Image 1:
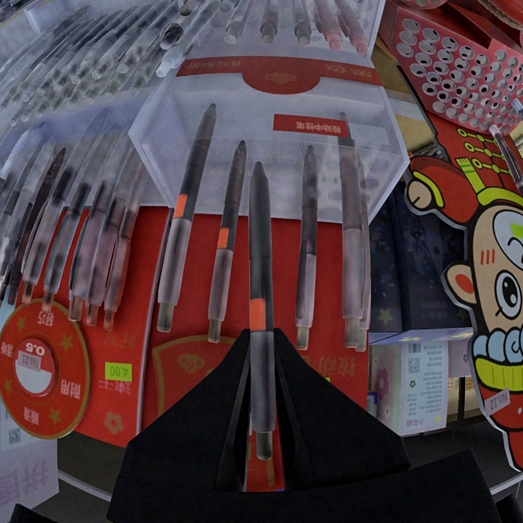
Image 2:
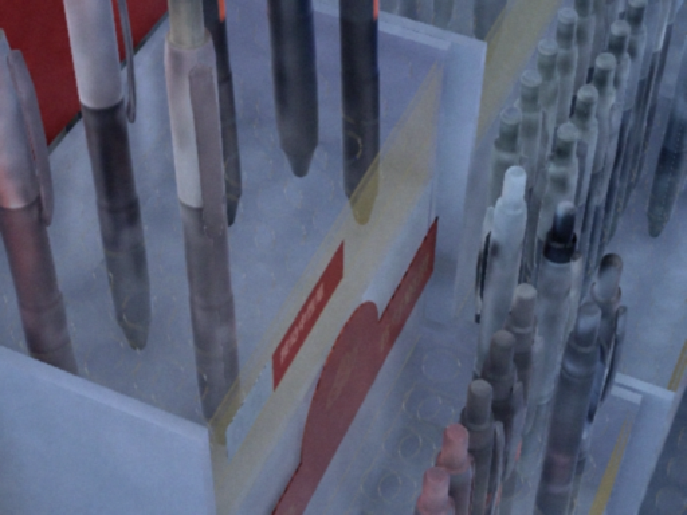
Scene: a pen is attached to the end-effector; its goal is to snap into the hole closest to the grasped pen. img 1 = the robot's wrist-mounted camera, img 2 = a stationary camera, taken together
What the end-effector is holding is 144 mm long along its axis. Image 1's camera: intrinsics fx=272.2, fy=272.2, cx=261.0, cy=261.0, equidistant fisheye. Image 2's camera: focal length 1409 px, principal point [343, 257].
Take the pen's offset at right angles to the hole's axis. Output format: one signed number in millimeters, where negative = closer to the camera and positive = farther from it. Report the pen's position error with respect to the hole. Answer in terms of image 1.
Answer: 2
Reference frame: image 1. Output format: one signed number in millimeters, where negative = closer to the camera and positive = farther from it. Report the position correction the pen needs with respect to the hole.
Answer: -2
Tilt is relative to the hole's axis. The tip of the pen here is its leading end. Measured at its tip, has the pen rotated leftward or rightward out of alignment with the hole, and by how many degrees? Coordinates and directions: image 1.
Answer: Leftward, 6°
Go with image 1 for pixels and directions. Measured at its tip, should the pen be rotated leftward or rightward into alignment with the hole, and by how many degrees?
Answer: Rightward, 6°
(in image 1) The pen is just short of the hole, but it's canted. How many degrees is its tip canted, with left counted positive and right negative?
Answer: +6°
